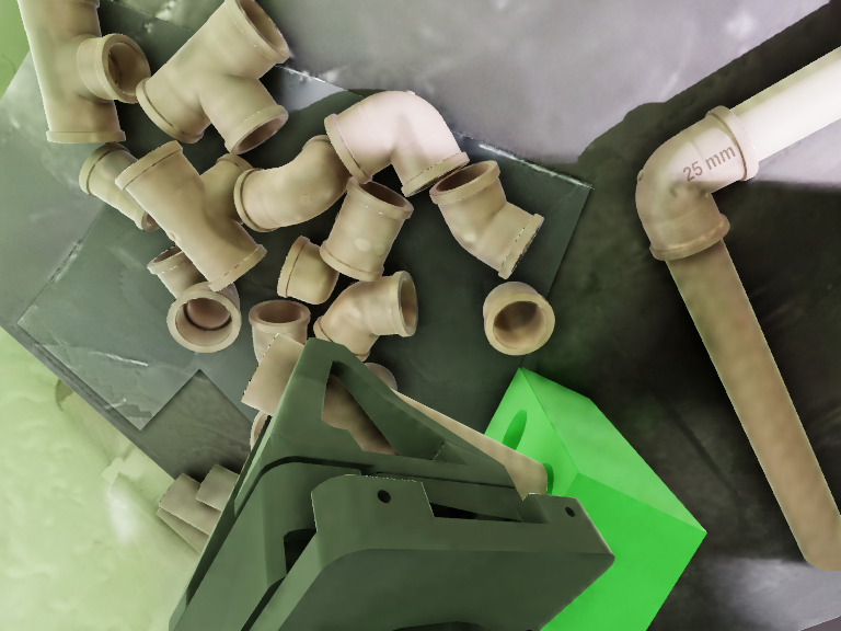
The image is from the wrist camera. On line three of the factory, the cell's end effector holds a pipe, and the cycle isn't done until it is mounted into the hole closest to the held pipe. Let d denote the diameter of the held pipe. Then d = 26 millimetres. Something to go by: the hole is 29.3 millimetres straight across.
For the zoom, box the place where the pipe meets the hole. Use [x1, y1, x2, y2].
[310, 260, 620, 570]
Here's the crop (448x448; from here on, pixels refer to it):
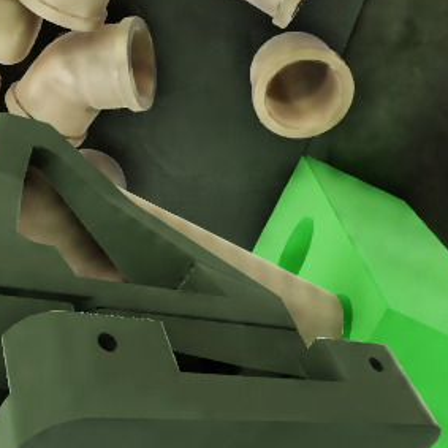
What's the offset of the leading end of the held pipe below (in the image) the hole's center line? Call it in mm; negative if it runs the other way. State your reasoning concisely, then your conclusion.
Leading end at [313, 340], hole at [323, 347]
Gap along the axis ≈ 2.5 mm
Pushed straight in, it lands at [322, 344]
Its miss has a component of 1.9 px toward the top of the picture
Scale that way ≈ 3.96 px/mm
Offset = 1.9 / 3.96 = 0.5 mm
Final answer: -0.5
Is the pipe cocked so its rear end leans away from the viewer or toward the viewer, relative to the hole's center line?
toward
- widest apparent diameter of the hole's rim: 117 px
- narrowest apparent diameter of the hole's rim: 41 px
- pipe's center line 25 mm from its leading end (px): [232, 301]
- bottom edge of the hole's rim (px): [302, 403]
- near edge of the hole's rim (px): [343, 357]
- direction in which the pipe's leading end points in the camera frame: [0.87, 0.46, 0.17]
